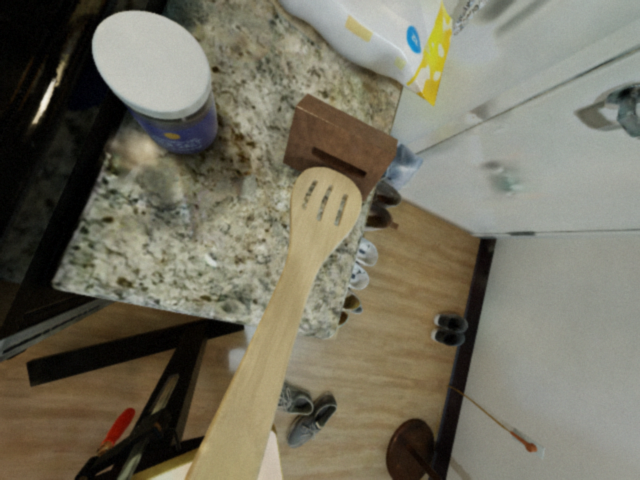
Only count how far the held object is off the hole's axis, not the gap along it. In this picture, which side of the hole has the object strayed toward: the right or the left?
It has strayed toward the right.
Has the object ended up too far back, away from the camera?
Yes
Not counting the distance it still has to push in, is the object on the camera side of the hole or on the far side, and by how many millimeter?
On the far side, 6 mm.
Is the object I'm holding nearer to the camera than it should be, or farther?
It's farther than it should be.
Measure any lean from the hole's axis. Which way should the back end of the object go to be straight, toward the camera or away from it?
Away from the camera, by 4.4°.
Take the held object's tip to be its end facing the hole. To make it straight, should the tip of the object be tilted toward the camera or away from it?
The tip should be tilted 4.4° toward the camera.
